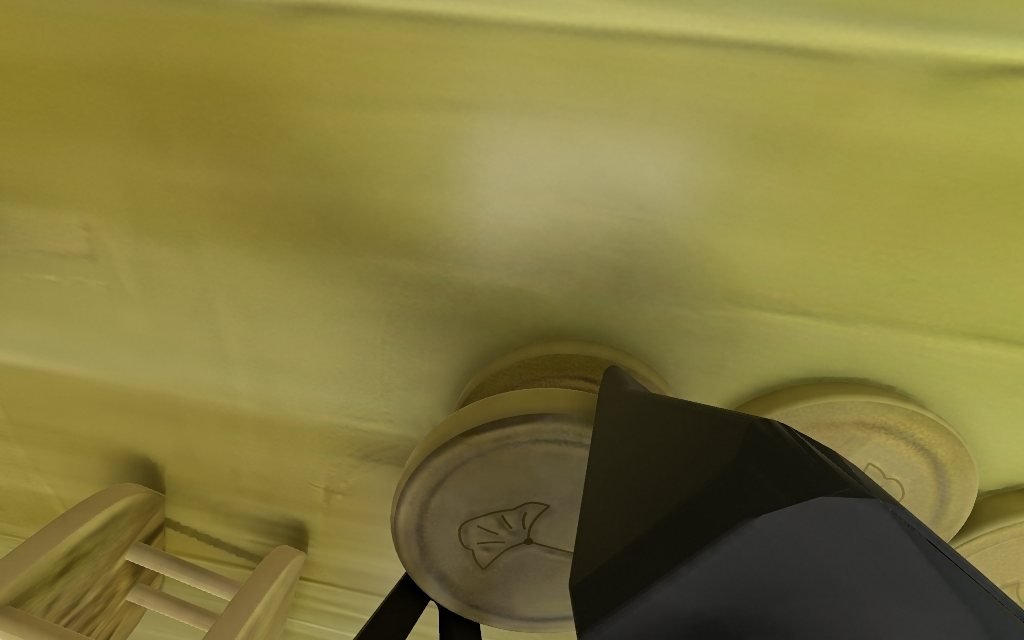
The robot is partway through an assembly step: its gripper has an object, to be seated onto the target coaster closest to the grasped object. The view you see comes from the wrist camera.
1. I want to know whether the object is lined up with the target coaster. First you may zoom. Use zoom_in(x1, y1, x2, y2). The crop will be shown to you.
zoom_in(400, 200, 840, 640)
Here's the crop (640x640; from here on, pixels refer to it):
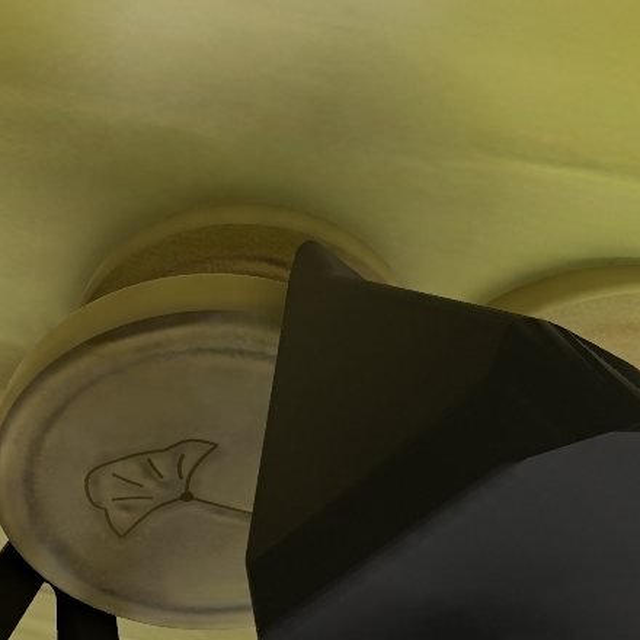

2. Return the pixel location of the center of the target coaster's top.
[242, 377]

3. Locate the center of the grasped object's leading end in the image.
[207, 449]

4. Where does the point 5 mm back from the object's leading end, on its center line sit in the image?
[209, 472]

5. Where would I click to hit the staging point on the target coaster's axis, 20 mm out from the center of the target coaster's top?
[242, 452]

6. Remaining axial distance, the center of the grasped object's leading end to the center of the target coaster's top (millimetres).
20.0 mm

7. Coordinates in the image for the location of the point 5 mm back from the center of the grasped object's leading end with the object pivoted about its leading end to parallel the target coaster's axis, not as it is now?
[205, 472]

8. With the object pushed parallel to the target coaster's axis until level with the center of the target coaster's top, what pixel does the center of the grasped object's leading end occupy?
[212, 374]

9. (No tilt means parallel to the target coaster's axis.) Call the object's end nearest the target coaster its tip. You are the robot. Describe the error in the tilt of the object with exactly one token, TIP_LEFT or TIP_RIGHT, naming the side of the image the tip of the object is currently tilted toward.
TIP_LEFT

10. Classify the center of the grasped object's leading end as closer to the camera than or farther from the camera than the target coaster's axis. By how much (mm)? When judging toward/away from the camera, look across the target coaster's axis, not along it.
0.0 mm
